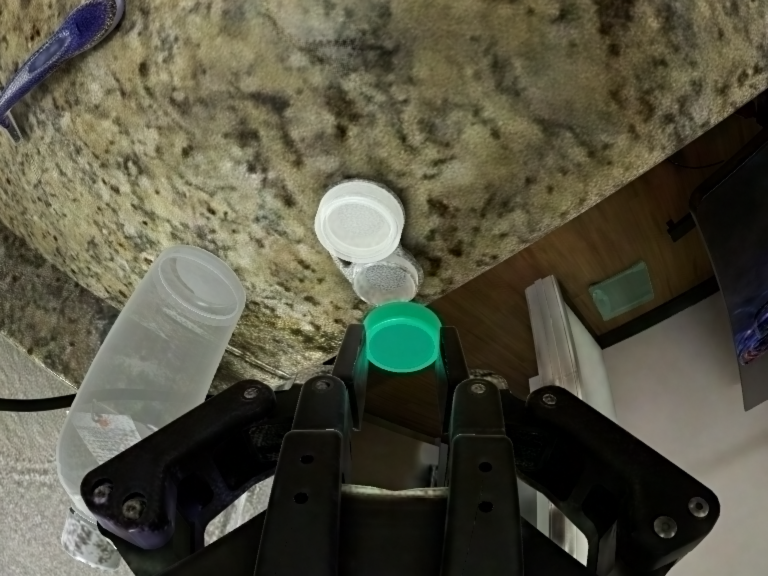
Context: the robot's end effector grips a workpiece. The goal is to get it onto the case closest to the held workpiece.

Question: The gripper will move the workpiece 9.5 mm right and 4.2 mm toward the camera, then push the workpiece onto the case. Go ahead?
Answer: No. That move goes the wrong way. Tilt the workpiece's rear end 2.6 degrees left and 12.4 degrees away from the camera, pivoting on its leading end. Move the workpiece 9.5 mm left and 4.2 mm toward the camera. Then slide it straight on.

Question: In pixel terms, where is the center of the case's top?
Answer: (384, 286)

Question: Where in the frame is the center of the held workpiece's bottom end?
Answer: (402, 332)

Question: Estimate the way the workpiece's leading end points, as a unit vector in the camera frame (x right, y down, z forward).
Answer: [0.06, -0.59, 0.80]

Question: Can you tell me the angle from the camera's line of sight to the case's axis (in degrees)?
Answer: 48.9 degrees

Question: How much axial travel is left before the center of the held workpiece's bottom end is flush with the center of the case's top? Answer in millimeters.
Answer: 18.4 mm

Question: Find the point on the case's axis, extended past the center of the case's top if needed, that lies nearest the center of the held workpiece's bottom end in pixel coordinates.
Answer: (378, 323)

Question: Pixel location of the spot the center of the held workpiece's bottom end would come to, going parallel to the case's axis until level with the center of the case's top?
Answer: (405, 296)

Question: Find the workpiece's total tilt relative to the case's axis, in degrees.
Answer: 12.7 degrees
